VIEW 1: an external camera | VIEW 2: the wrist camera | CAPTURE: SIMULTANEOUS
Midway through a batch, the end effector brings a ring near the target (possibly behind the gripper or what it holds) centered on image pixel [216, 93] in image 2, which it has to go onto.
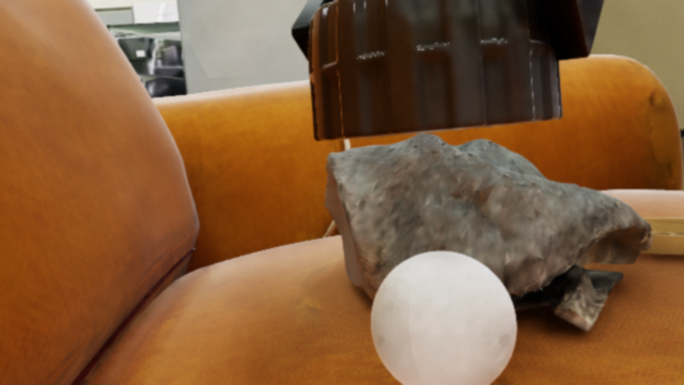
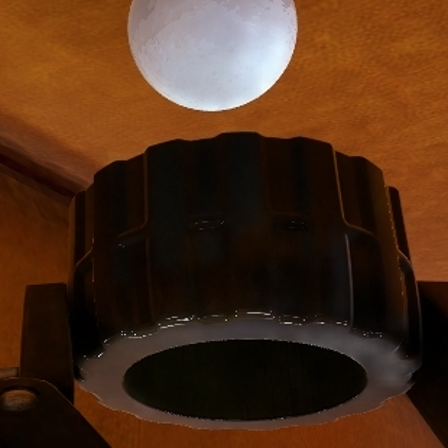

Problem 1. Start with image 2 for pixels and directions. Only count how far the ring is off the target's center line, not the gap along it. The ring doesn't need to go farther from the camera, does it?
Yes, it does.
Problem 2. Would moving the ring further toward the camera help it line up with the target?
No
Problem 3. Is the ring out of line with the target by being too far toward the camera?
Yes
